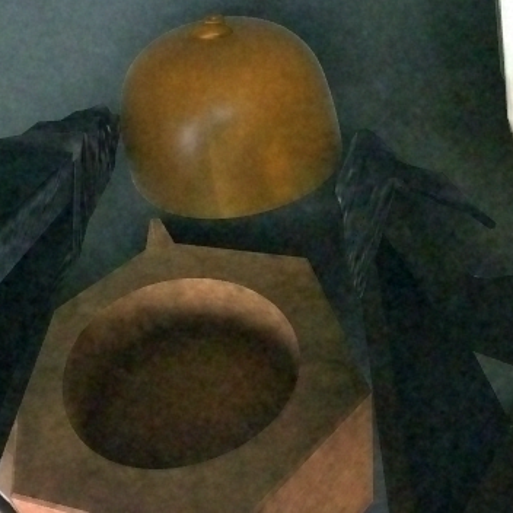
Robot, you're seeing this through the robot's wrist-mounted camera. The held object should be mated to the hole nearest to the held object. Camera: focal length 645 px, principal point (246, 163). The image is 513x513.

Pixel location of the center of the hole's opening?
(181, 357)
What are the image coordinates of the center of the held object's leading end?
(235, 155)
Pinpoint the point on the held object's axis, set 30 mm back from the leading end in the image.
(215, 26)
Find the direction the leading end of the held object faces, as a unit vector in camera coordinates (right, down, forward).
[0.12, 0.81, 0.58]
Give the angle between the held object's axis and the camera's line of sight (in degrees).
55°
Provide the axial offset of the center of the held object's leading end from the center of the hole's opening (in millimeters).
32.7 mm
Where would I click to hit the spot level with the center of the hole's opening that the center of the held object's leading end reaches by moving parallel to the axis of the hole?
(252, 265)
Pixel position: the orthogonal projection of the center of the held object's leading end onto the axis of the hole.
(150, 243)
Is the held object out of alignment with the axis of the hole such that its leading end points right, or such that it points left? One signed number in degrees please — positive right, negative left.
1
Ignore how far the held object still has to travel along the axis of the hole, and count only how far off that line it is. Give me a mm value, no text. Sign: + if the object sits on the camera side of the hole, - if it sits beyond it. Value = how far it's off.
-23.1
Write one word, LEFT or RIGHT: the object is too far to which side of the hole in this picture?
RIGHT
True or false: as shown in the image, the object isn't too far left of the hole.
True
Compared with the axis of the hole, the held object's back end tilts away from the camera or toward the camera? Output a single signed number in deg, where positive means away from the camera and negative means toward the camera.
-1
